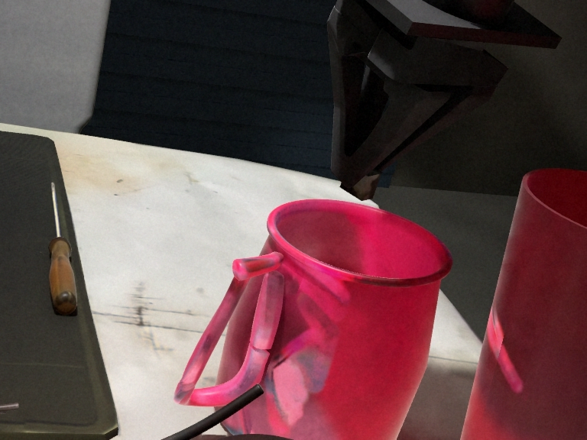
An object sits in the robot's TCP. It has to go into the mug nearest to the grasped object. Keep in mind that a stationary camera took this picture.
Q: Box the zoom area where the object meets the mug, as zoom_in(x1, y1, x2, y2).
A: zoom_in(130, 40, 460, 370)
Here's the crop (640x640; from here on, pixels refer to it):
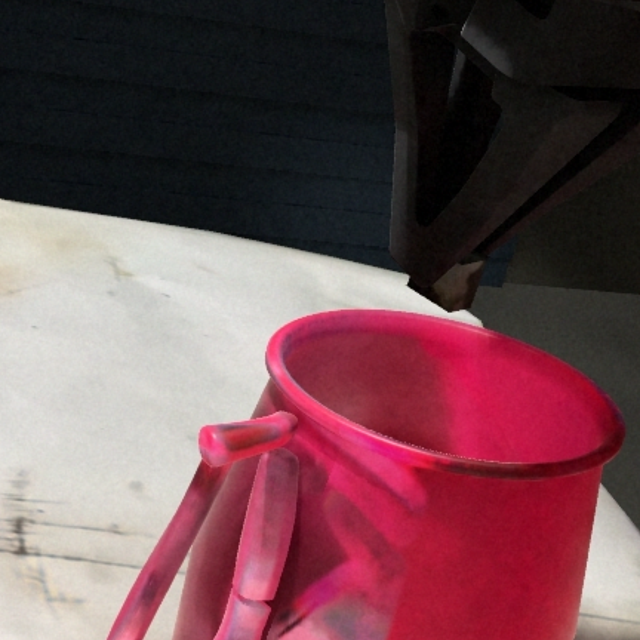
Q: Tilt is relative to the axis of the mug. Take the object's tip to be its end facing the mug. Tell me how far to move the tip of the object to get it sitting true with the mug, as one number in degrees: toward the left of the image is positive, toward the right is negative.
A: -3°
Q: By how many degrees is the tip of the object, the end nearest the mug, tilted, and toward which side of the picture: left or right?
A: 3° to the left
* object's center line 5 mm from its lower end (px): (445, 278)
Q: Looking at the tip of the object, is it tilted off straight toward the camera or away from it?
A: Away
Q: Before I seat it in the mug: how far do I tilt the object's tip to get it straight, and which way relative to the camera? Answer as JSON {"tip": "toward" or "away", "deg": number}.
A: {"tip": "toward", "deg": 3}
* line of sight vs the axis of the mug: 69°
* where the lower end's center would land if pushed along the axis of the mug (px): (419, 377)
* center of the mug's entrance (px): (446, 384)
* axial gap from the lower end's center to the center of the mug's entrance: 22.4 mm
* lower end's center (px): (440, 295)
